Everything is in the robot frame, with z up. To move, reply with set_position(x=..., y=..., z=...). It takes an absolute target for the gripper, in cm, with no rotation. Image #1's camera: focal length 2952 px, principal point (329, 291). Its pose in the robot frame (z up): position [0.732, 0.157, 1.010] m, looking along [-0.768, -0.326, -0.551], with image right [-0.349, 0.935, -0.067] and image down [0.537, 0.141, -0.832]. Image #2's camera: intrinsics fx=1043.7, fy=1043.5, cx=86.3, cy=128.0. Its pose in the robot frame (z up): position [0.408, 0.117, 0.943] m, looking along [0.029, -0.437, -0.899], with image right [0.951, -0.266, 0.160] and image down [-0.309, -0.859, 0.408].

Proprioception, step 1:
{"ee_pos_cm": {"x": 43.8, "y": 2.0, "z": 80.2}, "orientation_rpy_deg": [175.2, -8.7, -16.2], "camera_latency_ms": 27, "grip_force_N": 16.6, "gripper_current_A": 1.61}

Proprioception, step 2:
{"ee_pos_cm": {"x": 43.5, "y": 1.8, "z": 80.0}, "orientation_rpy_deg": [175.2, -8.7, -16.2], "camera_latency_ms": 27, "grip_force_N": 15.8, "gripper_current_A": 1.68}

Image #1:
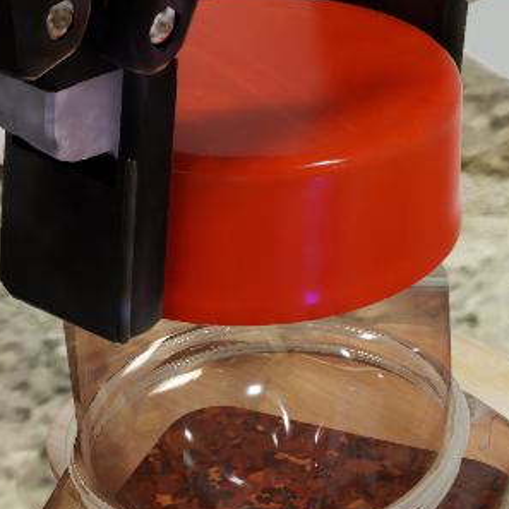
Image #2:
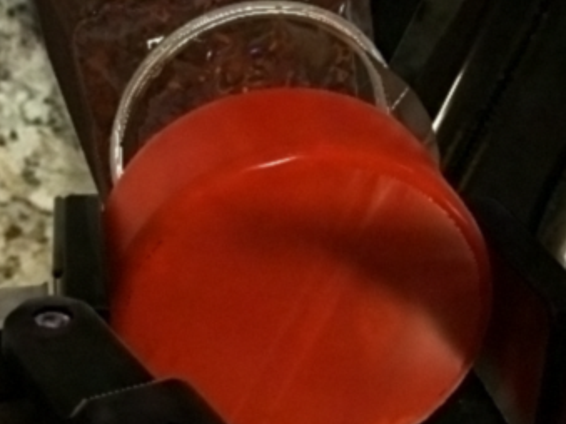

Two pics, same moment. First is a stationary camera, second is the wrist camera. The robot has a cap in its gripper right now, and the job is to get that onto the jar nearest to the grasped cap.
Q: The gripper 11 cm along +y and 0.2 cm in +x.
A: set_position(x=43.7, y=12.8, z=80.0)
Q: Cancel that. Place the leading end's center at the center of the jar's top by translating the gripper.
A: set_position(x=44.2, y=2.1, z=79.4)
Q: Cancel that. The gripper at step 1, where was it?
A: {"x": 43.8, "y": 2.0, "z": 80.2}
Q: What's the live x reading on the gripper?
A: 43.5
